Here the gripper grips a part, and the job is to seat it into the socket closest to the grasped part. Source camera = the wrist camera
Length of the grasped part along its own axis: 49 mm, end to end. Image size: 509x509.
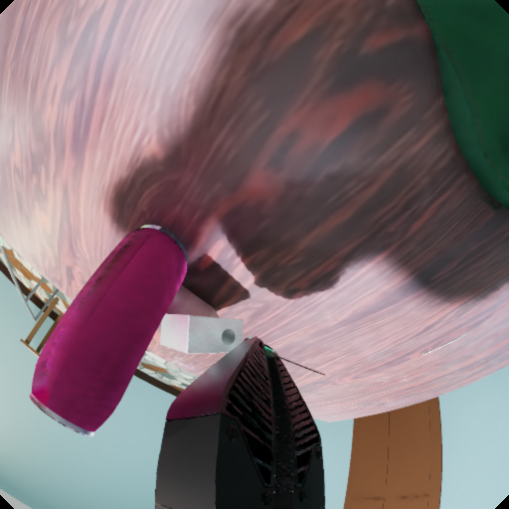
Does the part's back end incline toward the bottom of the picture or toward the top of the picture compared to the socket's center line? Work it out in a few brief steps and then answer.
Leading end at (247,343)
30 mm back along its center line: (288,361)
If it were straight, that would be at (295,347)
The difference has a component of 13.6 px toward the bottom of the picture
At about 2.33 px/mm, that's 13.6 / 2.33 = 5.8 mm
Its back end leans asin(5.8 / 30) = 11° that way, so its leading end points toward the top of the picture
Answer: down
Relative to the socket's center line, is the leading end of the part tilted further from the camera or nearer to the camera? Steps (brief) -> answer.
Leading end at (247,343)
30 mm back along its center line: (288,361)
If it were straight, that would be at (295,347)
The difference has a component of 4.1 px nearer to the camera
At about 1.44 px/mm, that's 4.1 / 1.44 = 2.8 mm
Its back end leans asin(2.8 / 30) = 5° that way, so its leading end points further from the camera
Answer: further
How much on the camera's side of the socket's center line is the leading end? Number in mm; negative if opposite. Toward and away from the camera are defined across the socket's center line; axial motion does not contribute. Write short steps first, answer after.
Leading end at (247,343), socket at (228,337)
Gap along the axis ≈ 9.9 mm
Pushed straight in, it lands at (235,341)
Its miss has a component of 7.3 px further from the camera
Scale that way ≈ 1.47 px/mm
Offset = 7.3 / 1.47 = 5.0 mm
Answer: -5.0
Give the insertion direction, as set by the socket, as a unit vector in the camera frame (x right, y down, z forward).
[-0.69, 0.19, 0.70]
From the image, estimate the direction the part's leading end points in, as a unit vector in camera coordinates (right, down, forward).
[-0.58, 0.03, 0.81]
